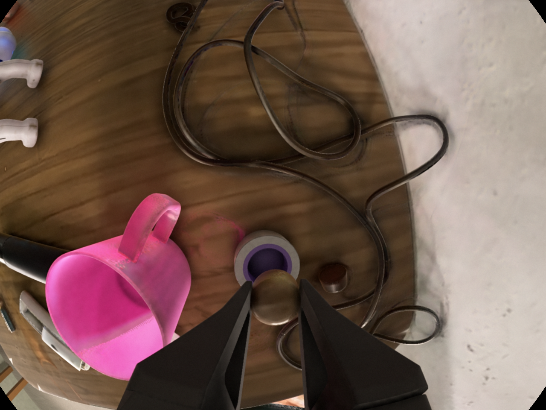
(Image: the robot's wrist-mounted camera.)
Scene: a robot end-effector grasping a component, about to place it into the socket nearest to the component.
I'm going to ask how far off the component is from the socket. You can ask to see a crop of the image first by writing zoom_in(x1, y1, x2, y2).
zoom_in(200, 220, 330, 350)
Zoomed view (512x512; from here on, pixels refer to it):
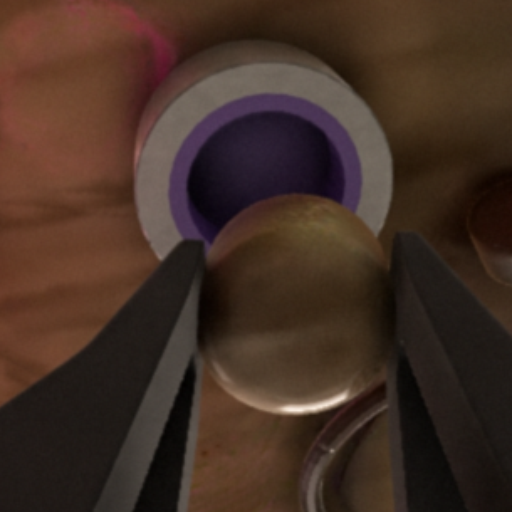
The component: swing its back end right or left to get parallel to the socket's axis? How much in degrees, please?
5.9 degrees right
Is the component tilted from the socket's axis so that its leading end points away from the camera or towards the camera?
Away
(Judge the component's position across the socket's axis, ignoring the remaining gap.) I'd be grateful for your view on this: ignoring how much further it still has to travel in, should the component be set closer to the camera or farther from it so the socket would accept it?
farther
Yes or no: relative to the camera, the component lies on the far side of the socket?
No
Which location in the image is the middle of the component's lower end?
(294, 280)
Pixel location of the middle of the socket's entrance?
(266, 188)
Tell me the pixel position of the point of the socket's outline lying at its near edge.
(237, 115)
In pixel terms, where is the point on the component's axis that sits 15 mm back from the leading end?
(295, 315)
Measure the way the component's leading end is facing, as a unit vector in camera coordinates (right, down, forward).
[0.01, 0.08, 1.00]
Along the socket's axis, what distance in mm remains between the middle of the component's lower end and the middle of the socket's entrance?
48.0 mm
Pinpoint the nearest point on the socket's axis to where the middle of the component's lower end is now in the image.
(311, 295)
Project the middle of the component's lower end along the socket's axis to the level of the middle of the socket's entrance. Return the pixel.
(254, 176)
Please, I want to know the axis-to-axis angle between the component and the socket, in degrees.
12.2
